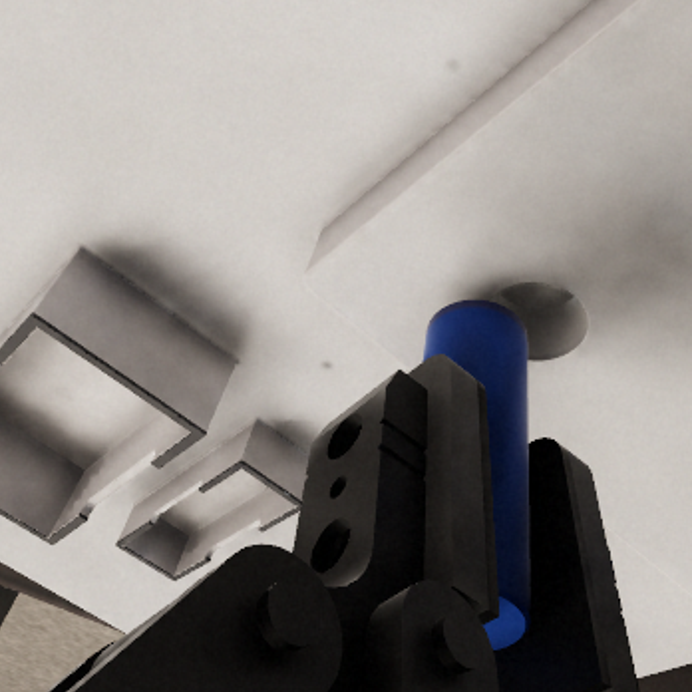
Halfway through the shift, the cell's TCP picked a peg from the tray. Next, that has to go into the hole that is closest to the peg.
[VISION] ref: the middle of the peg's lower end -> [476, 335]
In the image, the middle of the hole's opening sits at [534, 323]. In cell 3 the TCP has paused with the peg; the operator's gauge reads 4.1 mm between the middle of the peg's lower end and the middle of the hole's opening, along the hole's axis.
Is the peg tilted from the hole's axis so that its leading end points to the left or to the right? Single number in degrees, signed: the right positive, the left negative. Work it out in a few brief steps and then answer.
Leading end at [476, 335]
10 mm back along its center line: [473, 380]
If it were straight, that would be at [470, 379]
The difference has a component of 3.0 px to the right
At about 6.63 px/mm, that's 3.0 / 6.63 = 0.5 mm
Its rear end leans asin(0.5 / 10) = 3° that way, so its leading end points to the left
So: -3
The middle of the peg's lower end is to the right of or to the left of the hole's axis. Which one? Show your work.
Leading end at [476, 335], hole at [534, 323]
Gap along the axis ≈ 4.1 mm
Pushed straight in, it lands at [478, 318]
Its miss has a component of 56.3 px to the left
Scale that way ≈ 6.19 px/mm
Offset = 56.3 / 6.19 = 9.1 mm
So: Left
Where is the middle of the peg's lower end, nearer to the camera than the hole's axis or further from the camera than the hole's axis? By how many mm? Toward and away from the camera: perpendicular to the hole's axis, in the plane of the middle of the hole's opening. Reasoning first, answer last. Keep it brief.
Leading end at [476, 335], hole at [534, 323]
Gap along the axis ≈ 4.1 mm
Pushed straight in, it lands at [478, 318]
Its miss has a component of 0.4 px further from the camera
Scale that way ≈ 4.61 px/mm
Offset = 0.4 / 4.61 = 0.1 mm
So: Further, 0.1 mm
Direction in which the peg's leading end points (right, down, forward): [0.14, -0.65, 0.75]
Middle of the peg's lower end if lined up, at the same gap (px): [533, 340]
